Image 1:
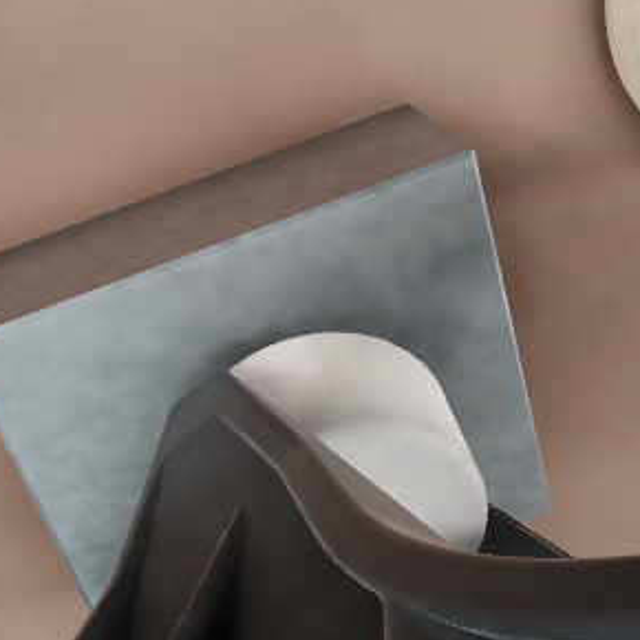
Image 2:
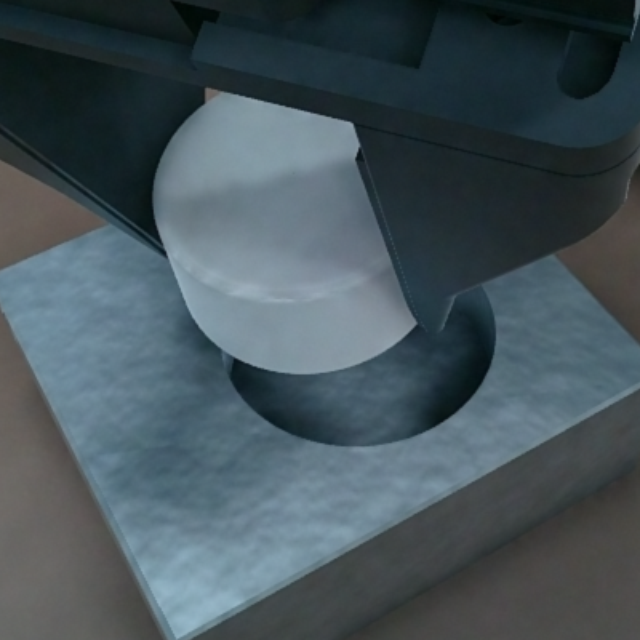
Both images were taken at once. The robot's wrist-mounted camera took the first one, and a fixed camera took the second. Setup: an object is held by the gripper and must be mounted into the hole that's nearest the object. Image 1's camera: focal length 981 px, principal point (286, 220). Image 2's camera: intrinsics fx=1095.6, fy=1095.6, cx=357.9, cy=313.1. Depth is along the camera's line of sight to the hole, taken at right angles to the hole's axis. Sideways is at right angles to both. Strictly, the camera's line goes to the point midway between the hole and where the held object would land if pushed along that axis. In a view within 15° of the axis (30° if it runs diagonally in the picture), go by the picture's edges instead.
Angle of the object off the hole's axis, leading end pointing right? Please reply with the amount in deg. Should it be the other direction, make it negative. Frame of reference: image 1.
+7
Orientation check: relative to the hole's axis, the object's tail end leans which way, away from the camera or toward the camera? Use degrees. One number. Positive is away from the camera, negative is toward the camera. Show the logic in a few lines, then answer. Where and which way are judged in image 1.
If it were straight, the object would be seen about 37° from end-on
It's seen about 42° from end-on
Its tail end leans 42 - 37 = 5° away from the camera, so its leading end points toward the camera
So: +5
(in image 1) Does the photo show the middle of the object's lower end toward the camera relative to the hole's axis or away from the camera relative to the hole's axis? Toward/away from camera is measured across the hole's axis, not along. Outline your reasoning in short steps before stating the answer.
Image 1: leading end at (318, 442), hole at (331, 452)
Image 2: leading end at (311, 257), hole at (357, 328)
Let g be the gap along the axis, d the offset away from image 1's camera, and s the offset to the right in image 1
s ≈ -1.1 mm
In image 1 it looks -2.1 mm out along the axis: 0.61 g + 0.79 d = -2.1
In image 2 it looks 10.9 mm out along the axis: 0.61 g - 0.65 d + 0.45 s = 10.9
Solving: g = 8.7 mm, d = -9.4 mm
So: toward
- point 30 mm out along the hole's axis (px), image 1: (396, 581)
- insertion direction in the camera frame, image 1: [-0.24, -0.35, 0.90]
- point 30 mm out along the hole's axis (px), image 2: (350, 186)
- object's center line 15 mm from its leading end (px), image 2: (298, 196)
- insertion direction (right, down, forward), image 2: [0.03, 0.62, 0.79]
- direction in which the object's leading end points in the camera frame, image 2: [0.08, 0.50, 0.86]
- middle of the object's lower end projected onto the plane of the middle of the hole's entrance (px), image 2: (315, 293)
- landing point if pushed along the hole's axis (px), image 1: (303, 411)
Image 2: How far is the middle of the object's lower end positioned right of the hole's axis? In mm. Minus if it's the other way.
-6.0
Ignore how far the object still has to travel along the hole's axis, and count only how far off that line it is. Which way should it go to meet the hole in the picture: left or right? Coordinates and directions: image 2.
Right
